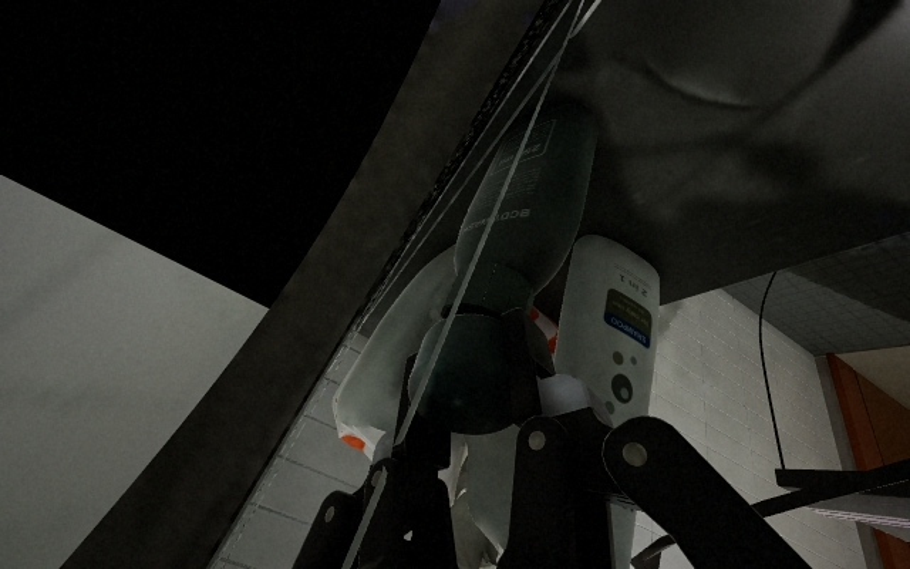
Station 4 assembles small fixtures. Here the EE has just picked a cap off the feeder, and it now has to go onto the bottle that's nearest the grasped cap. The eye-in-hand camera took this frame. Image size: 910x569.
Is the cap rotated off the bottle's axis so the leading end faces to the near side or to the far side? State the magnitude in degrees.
far side, 26°
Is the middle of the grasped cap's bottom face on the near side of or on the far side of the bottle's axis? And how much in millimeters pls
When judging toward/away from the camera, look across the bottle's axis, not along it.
far side, 0.3 mm
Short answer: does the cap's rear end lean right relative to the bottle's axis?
yes
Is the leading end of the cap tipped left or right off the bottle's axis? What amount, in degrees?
left, 7°
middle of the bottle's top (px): (480, 327)
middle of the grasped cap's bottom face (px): (471, 350)
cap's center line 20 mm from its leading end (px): (463, 394)
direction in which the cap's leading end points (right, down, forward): [0.17, -0.52, 0.84]
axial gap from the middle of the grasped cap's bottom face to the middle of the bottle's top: 9.7 mm
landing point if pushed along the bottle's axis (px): (480, 327)
